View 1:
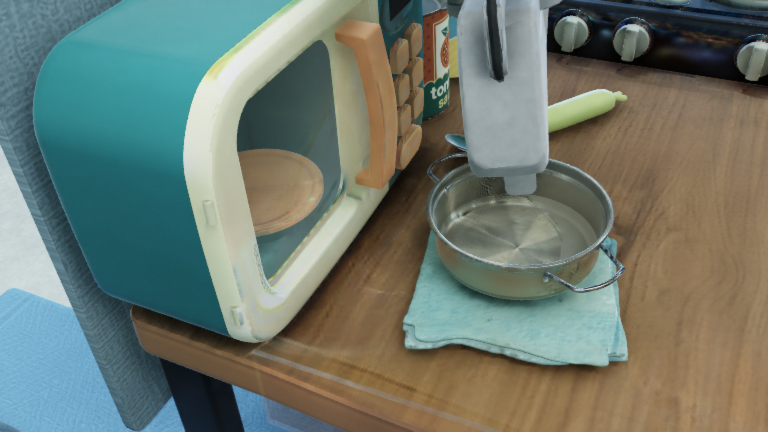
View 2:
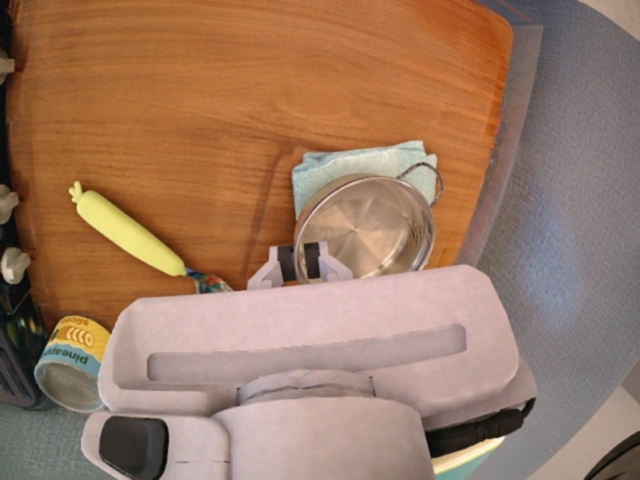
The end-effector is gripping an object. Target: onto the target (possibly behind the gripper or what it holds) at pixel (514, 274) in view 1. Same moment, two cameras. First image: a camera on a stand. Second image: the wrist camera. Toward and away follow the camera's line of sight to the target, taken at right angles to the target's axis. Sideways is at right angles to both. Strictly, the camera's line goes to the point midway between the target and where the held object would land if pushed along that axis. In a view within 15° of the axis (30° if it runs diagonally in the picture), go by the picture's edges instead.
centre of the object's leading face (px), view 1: (516, 248)
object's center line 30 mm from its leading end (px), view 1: (518, 206)
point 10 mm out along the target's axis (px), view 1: (516, 261)
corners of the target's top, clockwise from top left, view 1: (435, 204), (614, 222), (617, 365), (399, 335)
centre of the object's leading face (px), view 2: (353, 230)
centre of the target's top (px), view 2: (371, 223)
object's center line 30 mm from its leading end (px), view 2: (369, 250)
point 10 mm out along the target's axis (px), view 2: (377, 229)
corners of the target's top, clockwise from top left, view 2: (294, 159), (438, 149), (425, 270), (304, 295)
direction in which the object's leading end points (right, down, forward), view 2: [-0.25, -0.46, 0.85]
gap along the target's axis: 5.4 mm
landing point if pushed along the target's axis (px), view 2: (351, 227)
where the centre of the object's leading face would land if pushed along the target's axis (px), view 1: (515, 255)

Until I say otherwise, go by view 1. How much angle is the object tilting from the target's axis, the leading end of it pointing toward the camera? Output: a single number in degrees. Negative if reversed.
0

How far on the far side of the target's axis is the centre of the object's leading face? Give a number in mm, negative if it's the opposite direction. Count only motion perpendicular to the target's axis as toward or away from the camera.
16.3

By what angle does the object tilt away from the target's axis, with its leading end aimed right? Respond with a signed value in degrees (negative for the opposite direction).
1

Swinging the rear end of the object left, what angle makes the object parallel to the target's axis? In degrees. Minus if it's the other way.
-1

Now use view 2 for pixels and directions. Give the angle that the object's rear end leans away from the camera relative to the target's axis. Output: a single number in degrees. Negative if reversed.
1
